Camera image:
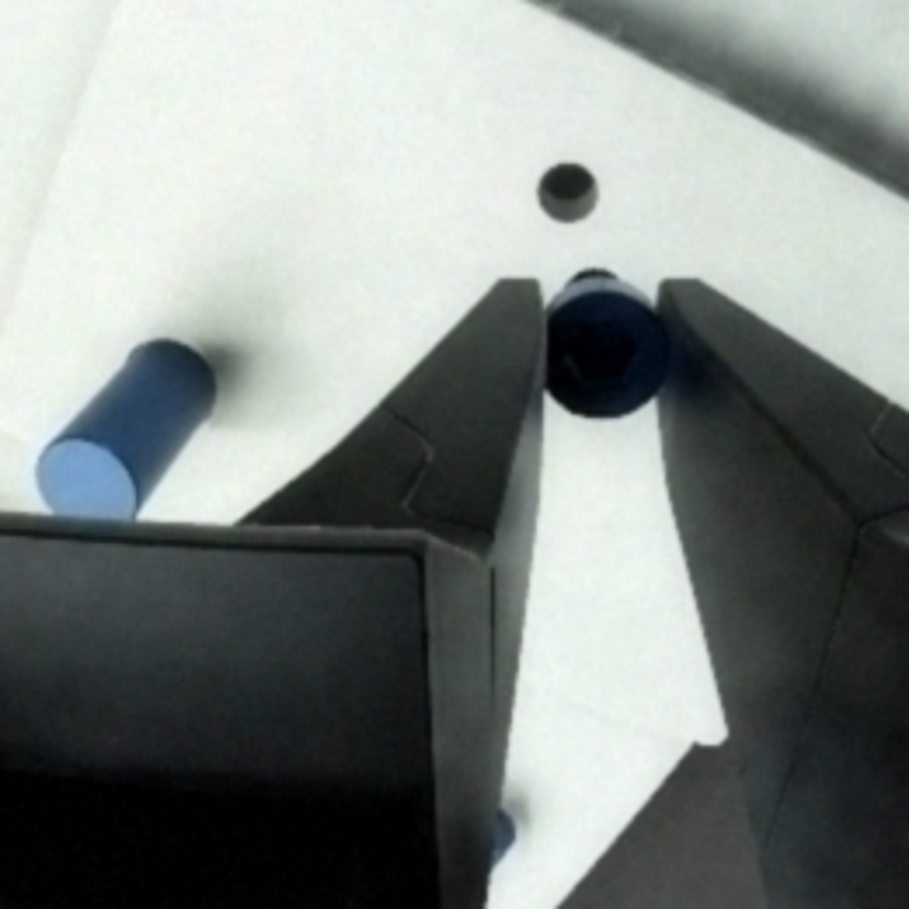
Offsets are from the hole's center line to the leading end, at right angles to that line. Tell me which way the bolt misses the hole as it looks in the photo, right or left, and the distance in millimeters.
Right, 2.9 millimeters

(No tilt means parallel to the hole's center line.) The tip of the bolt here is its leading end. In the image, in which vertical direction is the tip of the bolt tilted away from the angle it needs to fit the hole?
Down

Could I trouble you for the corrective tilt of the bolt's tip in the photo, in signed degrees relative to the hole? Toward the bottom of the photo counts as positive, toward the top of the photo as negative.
-8°

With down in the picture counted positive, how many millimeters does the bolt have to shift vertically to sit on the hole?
-5.3 mm

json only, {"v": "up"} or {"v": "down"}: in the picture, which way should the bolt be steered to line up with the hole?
{"v": "up"}

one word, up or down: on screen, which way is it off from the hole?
down
